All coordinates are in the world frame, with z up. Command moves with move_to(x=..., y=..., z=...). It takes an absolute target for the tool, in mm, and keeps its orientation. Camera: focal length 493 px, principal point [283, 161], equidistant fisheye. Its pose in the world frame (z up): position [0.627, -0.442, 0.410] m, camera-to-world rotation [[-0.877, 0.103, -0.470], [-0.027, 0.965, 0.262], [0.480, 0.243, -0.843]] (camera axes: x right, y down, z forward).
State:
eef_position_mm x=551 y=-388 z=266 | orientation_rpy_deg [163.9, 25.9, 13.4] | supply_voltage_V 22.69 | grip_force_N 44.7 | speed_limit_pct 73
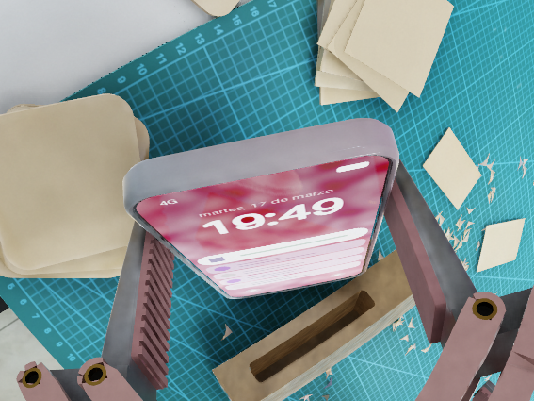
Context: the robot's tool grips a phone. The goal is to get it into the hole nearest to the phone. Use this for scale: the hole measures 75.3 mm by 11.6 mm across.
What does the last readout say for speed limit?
73%

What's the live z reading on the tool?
266

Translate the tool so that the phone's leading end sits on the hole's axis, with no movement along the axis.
move_to(x=553, y=-371, z=290)
